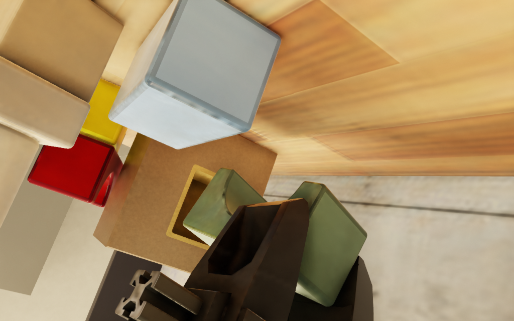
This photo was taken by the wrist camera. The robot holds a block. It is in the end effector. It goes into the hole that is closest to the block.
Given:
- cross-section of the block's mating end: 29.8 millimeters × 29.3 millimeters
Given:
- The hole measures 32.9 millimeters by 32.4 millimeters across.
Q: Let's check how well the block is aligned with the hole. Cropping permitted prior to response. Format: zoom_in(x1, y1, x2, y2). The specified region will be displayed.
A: zoom_in(90, 51, 360, 321)
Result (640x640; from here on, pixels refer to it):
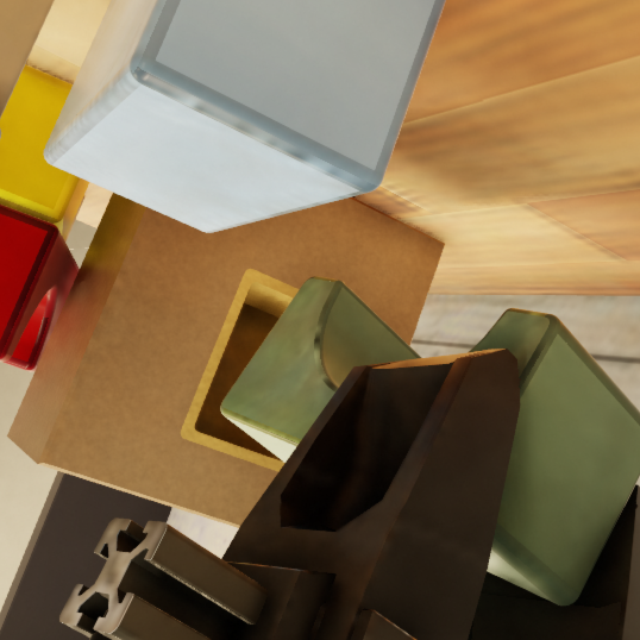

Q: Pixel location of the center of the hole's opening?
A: (292, 381)

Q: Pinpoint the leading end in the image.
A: (316, 385)

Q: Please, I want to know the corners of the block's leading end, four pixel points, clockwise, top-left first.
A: (307, 273), (405, 365), (325, 494), (214, 409)

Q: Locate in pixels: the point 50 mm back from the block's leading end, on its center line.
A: (514, 447)

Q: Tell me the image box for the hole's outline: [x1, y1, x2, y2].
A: [192, 279, 383, 479]

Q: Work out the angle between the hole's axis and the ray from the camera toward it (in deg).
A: 22°

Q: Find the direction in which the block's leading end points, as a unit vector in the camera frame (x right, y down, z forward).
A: [-0.62, -0.07, 0.78]

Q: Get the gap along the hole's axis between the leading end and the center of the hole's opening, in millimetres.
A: 28.6 mm

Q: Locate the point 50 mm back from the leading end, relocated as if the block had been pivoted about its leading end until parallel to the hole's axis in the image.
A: (461, 408)

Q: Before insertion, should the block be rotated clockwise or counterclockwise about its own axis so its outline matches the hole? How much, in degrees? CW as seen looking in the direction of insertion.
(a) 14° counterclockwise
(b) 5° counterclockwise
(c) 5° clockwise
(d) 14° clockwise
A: a

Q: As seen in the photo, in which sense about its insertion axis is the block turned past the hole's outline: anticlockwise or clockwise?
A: clockwise

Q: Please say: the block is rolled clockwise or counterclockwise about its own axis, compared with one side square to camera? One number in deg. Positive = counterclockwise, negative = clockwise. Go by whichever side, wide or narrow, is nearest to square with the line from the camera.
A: -19

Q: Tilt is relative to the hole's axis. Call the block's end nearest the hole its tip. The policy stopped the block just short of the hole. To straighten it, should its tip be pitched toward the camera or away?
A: Its tip should be pitched away from the camera.

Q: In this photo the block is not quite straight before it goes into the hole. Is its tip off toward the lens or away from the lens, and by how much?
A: Toward the lens, 12°

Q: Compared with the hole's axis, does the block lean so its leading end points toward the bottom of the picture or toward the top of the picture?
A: up

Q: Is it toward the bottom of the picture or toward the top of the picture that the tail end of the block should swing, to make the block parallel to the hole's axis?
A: up

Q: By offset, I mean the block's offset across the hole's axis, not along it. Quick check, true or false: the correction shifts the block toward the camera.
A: False

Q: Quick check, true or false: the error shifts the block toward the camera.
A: True
